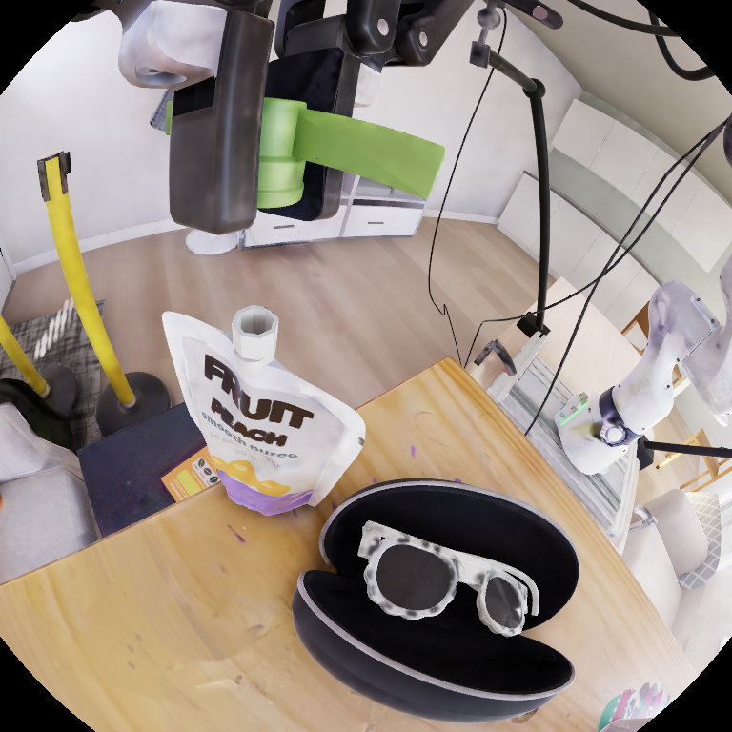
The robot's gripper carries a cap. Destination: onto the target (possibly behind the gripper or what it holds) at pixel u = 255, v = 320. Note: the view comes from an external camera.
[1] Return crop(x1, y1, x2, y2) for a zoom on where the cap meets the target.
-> crop(20, 50, 370, 400)
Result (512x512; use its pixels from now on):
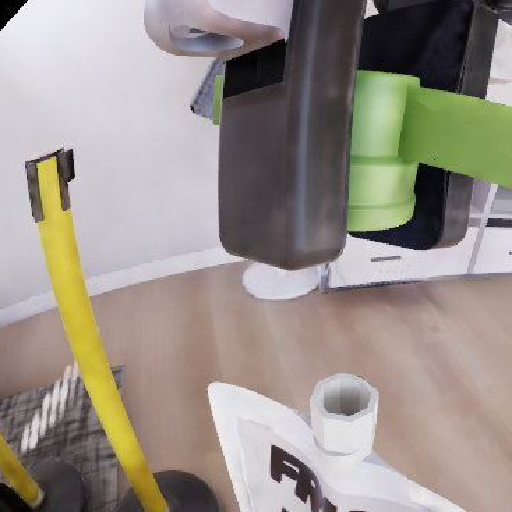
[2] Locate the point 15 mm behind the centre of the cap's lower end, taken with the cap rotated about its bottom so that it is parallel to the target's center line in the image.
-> [363, 107]
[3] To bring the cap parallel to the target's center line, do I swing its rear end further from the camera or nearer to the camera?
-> nearer
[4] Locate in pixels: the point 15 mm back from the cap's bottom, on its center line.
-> [361, 106]
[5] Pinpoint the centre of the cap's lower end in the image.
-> [347, 211]
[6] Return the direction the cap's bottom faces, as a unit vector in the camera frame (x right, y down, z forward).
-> [-0.25, 0.66, 0.71]
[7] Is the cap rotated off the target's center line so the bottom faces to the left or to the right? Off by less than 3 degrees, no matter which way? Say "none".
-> none
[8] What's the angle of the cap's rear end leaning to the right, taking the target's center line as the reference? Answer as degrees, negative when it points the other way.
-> -1
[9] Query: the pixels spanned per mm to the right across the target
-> 5.5
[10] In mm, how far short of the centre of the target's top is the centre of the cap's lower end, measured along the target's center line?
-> 33.4 mm
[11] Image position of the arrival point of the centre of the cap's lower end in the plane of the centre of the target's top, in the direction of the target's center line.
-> [335, 384]
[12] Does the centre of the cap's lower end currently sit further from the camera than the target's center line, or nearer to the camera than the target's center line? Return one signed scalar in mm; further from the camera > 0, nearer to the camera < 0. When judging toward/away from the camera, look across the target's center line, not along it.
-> 3.0
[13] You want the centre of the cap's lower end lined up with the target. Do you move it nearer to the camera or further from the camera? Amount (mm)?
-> 3.0 mm nearer
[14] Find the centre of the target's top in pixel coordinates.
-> [344, 395]
